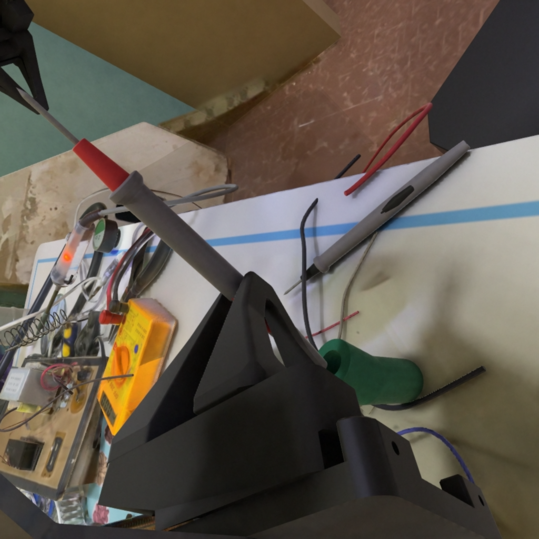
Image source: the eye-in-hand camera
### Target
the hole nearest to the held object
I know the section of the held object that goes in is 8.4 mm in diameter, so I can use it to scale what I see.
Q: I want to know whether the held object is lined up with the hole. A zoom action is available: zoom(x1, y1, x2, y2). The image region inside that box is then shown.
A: zoom(280, 320, 380, 420)
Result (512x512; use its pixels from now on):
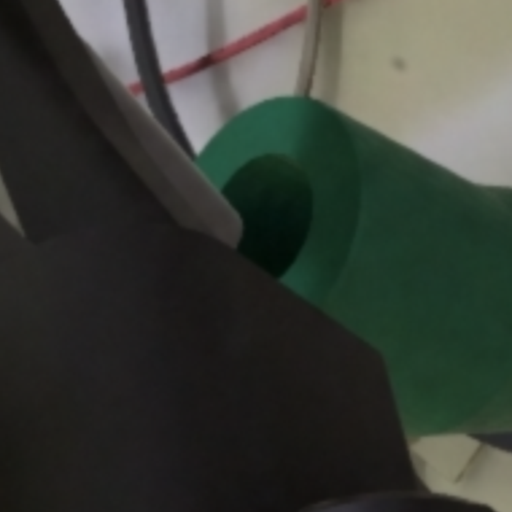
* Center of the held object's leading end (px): (218,239)
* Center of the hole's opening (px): (258,222)
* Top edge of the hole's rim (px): (288,154)
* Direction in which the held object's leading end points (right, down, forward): [0.63, 0.63, 0.45]
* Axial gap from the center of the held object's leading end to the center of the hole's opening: 7.4 mm
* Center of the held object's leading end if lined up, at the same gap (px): (204,195)
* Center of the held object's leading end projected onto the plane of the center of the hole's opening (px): (273,265)

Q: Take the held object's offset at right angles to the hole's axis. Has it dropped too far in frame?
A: Yes

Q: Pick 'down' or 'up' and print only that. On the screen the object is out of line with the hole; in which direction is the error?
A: down

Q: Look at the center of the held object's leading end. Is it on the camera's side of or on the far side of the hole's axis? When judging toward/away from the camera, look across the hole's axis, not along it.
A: Camera's side

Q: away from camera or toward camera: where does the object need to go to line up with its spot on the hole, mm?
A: away from camera, 4.3 mm

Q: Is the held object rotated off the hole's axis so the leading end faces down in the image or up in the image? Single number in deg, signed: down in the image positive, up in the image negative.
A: 13

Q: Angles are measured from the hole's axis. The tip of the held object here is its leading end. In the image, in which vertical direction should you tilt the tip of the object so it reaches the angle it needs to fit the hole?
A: Up
